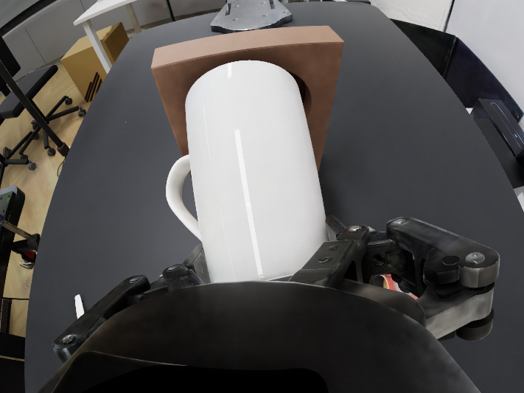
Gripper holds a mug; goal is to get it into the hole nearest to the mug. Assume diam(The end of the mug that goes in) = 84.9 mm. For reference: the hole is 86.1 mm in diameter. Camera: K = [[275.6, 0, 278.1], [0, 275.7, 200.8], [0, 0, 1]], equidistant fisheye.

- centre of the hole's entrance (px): [261, 112]
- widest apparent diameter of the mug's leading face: 114 px
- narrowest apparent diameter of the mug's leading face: 75 px
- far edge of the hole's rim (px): [270, 145]
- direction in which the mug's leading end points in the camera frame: [-0.18, -0.92, 0.34]
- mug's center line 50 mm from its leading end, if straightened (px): [256, 151]
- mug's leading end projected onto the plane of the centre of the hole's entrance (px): [241, 96]
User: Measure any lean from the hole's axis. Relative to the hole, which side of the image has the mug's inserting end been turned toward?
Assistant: Right
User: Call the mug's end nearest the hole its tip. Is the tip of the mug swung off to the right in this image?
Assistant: Yes.
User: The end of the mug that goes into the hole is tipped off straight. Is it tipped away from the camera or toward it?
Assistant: toward
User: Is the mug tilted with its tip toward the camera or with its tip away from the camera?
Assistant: It's tilted 10° with its tip toward the camera.
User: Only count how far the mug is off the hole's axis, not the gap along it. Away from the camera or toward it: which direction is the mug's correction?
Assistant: Away from the camera.
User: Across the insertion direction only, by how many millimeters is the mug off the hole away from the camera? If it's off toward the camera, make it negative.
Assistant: -22 mm
